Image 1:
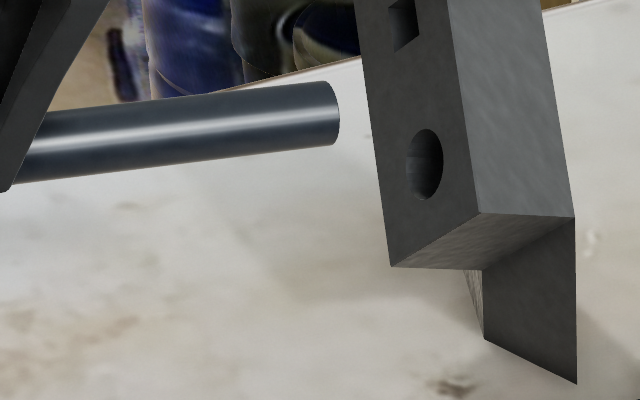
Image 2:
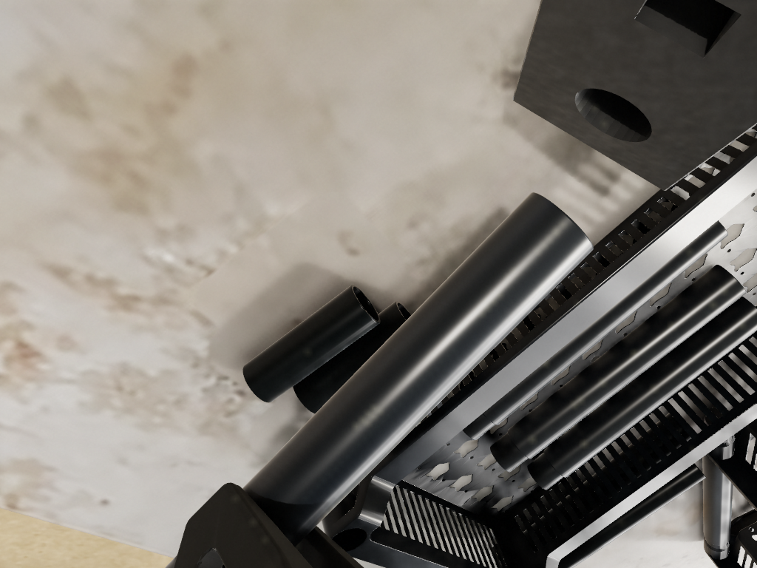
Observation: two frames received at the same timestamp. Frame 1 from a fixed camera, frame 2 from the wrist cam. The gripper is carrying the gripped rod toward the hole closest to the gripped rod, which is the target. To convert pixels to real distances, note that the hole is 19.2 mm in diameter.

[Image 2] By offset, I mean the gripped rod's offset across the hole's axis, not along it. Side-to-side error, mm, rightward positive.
3.6 mm
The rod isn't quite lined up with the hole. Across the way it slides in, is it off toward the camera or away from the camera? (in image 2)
toward
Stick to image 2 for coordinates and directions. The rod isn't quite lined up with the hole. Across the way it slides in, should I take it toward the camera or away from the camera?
away
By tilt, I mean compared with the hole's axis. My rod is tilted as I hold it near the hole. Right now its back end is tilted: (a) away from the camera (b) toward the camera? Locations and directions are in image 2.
a
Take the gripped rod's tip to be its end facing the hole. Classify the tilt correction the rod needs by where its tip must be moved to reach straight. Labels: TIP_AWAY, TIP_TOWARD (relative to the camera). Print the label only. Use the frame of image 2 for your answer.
TIP_AWAY
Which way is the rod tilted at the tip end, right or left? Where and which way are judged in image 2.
Right
